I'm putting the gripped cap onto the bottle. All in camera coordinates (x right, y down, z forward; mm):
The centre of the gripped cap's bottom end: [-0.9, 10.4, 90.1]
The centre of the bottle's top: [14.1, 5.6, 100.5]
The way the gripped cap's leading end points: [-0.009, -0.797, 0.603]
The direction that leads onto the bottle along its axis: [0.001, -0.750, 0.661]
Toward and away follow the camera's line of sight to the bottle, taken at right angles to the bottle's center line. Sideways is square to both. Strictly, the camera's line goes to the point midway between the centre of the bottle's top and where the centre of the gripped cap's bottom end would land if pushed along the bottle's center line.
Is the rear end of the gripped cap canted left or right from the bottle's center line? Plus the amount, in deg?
0°

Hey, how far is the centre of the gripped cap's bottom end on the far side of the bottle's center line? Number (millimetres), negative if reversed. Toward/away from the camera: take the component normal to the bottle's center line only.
-6

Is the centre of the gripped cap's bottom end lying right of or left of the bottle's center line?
left
